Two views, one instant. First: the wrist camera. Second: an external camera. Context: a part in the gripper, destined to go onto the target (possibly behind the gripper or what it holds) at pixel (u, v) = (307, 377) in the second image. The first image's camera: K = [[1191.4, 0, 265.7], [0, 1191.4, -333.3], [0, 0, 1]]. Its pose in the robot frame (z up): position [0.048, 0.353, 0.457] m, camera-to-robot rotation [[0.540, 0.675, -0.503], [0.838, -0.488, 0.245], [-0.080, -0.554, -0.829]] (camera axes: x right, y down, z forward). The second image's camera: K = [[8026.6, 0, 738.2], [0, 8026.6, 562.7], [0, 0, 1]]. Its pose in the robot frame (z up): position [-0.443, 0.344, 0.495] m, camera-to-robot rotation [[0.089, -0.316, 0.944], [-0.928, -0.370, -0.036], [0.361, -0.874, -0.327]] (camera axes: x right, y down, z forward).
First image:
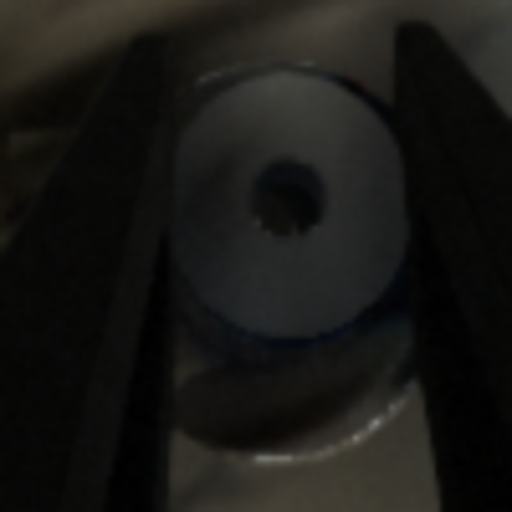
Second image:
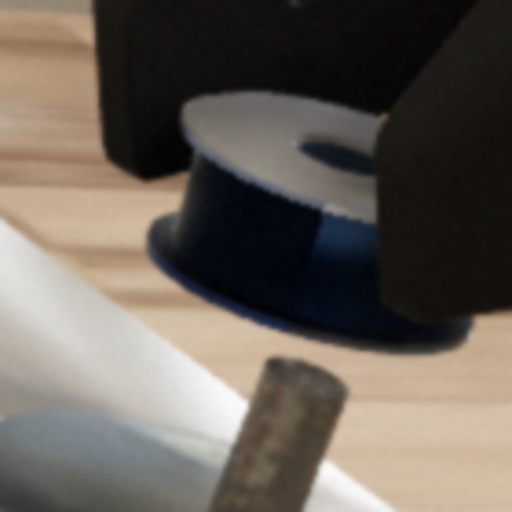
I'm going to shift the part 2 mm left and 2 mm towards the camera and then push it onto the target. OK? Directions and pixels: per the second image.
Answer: No. That move goes the wrong way. Swing the part's top 4.6° right, pivoting on its lower end. Move the part 2 mm right and 2 mm towards the camera. Then slide it straight on.
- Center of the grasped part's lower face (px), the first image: (287, 218)
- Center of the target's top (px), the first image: (263, 225)
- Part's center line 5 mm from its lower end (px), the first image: (287, 206)
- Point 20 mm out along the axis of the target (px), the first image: (242, 184)
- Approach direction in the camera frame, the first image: [0.08, 0.55, 0.83]
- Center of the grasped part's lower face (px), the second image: (308, 286)
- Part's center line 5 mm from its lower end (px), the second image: (330, 212)
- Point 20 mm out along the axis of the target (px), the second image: (420, 89)
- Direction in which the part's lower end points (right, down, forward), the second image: [-0.29, 0.91, 0.31]
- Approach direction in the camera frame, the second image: [-0.36, 0.87, 0.33]
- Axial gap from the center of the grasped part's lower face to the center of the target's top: 5 mm
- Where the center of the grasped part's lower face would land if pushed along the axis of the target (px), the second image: (280, 357)
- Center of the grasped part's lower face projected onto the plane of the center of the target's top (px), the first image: (290, 227)
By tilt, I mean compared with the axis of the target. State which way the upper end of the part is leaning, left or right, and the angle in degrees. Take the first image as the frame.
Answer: Right, 4.4 degrees
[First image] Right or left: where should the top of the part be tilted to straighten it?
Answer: left
